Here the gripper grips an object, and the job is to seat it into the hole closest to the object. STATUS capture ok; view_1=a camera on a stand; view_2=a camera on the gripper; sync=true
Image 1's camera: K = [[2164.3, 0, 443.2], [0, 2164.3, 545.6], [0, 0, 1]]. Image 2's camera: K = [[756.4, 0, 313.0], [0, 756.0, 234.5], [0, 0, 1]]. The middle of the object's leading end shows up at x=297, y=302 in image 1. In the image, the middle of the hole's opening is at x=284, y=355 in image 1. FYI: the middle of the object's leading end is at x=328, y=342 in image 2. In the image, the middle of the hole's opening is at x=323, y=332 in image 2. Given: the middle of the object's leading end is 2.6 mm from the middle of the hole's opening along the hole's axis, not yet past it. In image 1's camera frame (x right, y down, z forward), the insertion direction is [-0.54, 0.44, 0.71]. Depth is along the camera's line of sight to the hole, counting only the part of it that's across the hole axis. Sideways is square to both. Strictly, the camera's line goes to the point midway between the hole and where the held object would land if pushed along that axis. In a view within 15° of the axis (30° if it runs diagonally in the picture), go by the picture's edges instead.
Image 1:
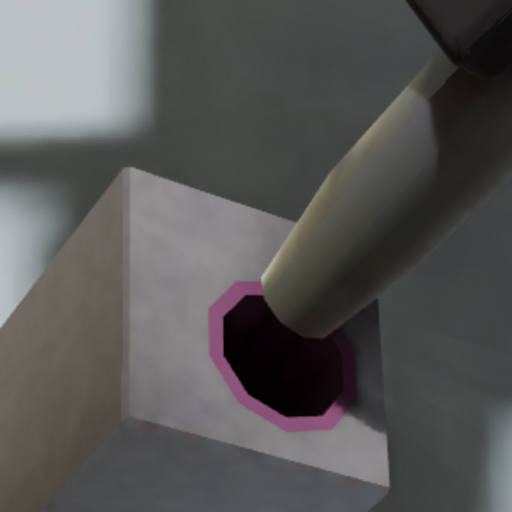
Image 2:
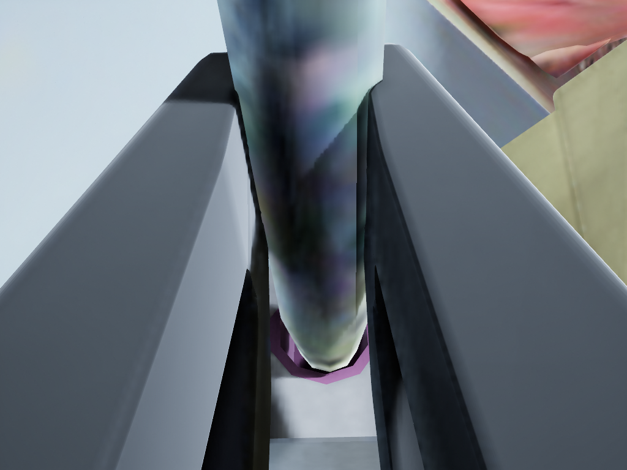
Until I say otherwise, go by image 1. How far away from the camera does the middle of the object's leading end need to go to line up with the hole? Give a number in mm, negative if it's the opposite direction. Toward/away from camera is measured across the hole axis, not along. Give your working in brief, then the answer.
Image 1: leading end at x=297, y=302, hole at x=284, y=355
Image 2: leading end at x=328, y=342, hole at x=323, y=332
Let g be the gap along the axis, d the offset away from image 1's camera, and s the offset to the right in image 1
s ≈ -1.9 mm
In image 1 it looks 3.4 mm out along the axis: 0.7 g + 0.71 d + 0.01 s = 3.4
In image 2 it looks -1.1 mm out along the axis: 0.51 g - 0.75 d + 0.41 s = -1.1
Solving: g = 2.6 mm, d = 2.2 mm
Answer: -2.2
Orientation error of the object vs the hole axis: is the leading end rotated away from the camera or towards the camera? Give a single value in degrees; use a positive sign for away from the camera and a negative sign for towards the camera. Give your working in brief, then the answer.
If it were straight, the object would be seen about 46° from end-on
It's seen about 55° from end-on
Its back end leans 55 - 46 = 9° away from the camera, so its leading end points towards the camera
Answer: -9
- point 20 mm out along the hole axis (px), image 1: x=431, y=202
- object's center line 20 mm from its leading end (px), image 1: x=464, y=123
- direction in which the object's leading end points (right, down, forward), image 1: [-0.60, 0.54, 0.59]
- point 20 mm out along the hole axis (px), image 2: x=333, y=222
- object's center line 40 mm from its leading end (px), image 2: x=310, y=107
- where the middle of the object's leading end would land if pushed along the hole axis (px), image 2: x=327, y=354
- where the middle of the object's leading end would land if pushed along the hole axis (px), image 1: x=279, y=321
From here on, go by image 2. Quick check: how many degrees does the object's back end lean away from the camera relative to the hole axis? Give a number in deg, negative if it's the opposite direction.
-8
